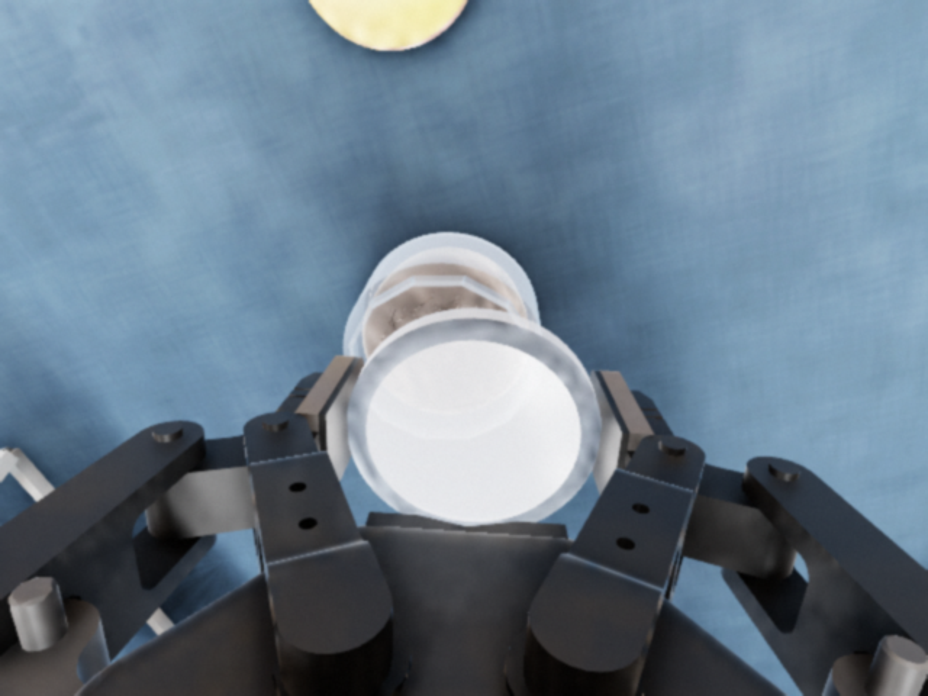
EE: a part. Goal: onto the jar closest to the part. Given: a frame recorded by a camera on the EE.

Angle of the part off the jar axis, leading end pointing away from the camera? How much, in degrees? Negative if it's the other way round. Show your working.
Leading end at (473, 422)
10 mm back along its center line: (471, 445)
If it were straight, that would be at (471, 447)
The difference has a component of 2.5 px nearer to the camera
At about 3.34 px/mm, that's 2.5 / 3.34 = 0.7 mm
Its back end leans asin(0.7 / 10) = 4° that way, so its leading end points further from the camera
=> 4

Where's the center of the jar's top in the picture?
(441, 366)

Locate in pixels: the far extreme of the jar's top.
(434, 441)

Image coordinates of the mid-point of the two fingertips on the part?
(475, 399)

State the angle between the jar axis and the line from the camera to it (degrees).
31°

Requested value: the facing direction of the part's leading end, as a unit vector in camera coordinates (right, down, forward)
[0.05, -0.42, 0.91]

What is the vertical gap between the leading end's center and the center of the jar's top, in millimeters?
26.4 mm

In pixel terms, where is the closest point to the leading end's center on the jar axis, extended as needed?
(432, 420)

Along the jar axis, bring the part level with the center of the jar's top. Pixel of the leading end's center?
(476, 368)

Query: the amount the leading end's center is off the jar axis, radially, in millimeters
10.3 mm
